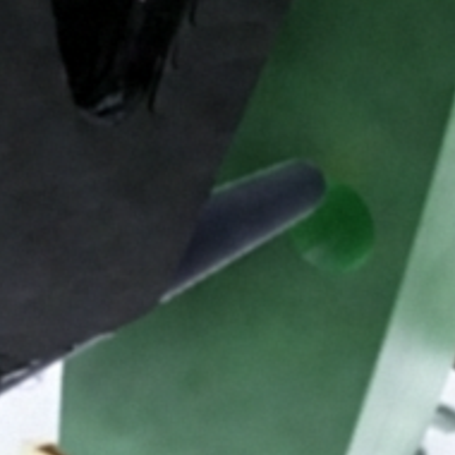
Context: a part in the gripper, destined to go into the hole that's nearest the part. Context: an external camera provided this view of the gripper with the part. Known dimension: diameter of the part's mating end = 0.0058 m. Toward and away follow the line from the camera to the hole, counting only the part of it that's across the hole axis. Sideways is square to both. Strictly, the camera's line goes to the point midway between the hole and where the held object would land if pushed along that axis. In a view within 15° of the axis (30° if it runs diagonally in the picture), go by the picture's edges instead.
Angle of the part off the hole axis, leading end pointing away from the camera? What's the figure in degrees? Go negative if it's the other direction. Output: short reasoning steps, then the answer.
Leading end at (311, 181)
10 mm back along its center line: (243, 214)
If it were straight, that would be at (249, 212)
The difference has a component of 6.9 px away from the camera
At about 9.77 px/mm, that's 6.9 / 9.77 = 0.7 mm
Its back end leans asin(0.7 / 10) = 4° that way, so its leading end points towards the camera
Final answer: -4

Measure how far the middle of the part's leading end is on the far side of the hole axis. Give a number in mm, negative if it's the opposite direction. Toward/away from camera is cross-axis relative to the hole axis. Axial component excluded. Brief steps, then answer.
Leading end at (311, 181), hole at (329, 226)
Gap along the axis ≈ 3.6 mm
Pushed straight in, it lands at (329, 171)
Its miss has a component of 28.0 px towards the camera
Scale that way ≈ 8.88 px/mm
Offset = 28.0 / 8.88 = 3.2 mm
Final answer: -3.2
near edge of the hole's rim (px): (367, 205)
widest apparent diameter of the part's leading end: 52 px
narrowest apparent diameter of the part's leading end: 41 px
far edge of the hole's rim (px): (294, 245)
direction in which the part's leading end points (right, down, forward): [0.59, -0.29, 0.75]
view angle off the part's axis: 37°
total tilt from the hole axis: 4°
